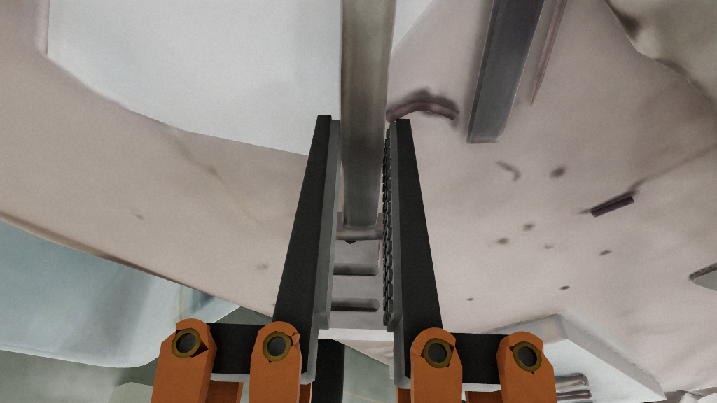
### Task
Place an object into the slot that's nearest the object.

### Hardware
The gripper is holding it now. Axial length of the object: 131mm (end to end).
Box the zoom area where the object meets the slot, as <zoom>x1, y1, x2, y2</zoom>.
<zoom>250, 70, 520, 340</zoom>
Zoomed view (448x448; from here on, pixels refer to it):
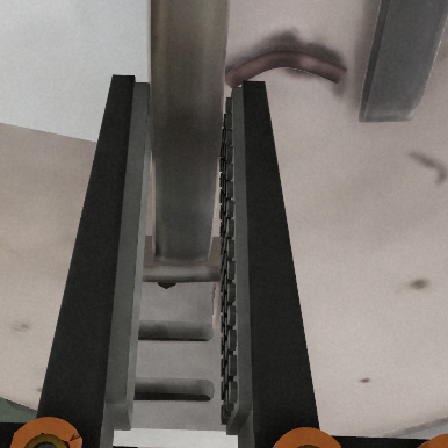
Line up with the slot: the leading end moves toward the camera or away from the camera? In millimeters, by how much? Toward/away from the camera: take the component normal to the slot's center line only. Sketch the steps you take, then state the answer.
Leading end at [173, 326], slot at [164, 331]
Gap along the axis ≈ 3.1 mm
Pushed straight in, it lands at [173, 331]
Its miss has a component of 0.2 px away from the camera
Scale that way ≈ 2.93 px/mm
Offset = 0.2 / 2.93 = 0.1 mm
Answer: Toward, 0.1 mm
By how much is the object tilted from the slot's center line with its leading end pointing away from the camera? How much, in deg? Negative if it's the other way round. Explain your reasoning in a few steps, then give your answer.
Leading end at [173, 326]
50 mm back along its center line: [177, 202]
If it were straight, that would be at [177, 221]
The difference has a component of 19.9 px away from the camera
At about 3.21 px/mm, that's 19.9 / 3.21 = 6.2 mm
Its tail end leans asin(6.2 / 50) = 7° that way, so its leading end points toward the camera
Answer: -7
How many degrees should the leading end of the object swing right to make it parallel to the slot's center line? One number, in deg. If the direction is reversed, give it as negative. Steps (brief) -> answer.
Leading end at [173, 326]
50 mm back along its center line: [177, 202]
If it were straight, that would be at [177, 221]
The difference has a component of 0.2 px right
At about 4.18 px/mm, that's 0.2 / 4.18 = 0.0 mm
Its tail end leans asin(0.0 / 50) = 0° that way
Answer: 0
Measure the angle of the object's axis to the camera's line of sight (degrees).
36°
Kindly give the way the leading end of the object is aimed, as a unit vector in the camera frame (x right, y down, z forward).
[-0.03, 0.72, 0.69]
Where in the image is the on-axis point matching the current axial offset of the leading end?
[164, 326]
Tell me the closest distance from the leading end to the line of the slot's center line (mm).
2.9 mm
